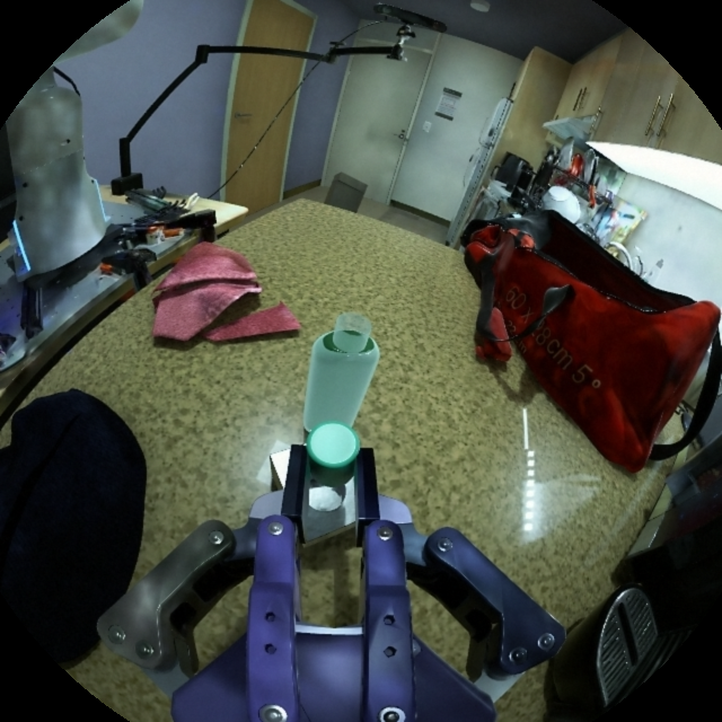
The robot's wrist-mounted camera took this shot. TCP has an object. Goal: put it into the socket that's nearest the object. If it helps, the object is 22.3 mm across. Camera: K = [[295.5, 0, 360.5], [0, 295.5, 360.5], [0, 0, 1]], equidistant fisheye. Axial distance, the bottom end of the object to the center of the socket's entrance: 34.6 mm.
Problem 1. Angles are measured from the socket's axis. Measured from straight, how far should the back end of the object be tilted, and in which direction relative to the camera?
2°, away from the camera

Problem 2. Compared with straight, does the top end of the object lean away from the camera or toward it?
toward

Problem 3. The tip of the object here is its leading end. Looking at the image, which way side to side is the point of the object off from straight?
Right

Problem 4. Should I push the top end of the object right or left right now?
Right
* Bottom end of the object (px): (332, 466)
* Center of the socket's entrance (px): (324, 489)
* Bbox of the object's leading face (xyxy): [309, 445, 355, 487]
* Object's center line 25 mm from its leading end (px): (332, 443)
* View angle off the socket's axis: 18°
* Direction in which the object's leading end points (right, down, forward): [-0.08, 0.68, 0.73]
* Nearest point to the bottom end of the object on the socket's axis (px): (332, 469)
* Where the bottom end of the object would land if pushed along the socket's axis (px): (324, 487)
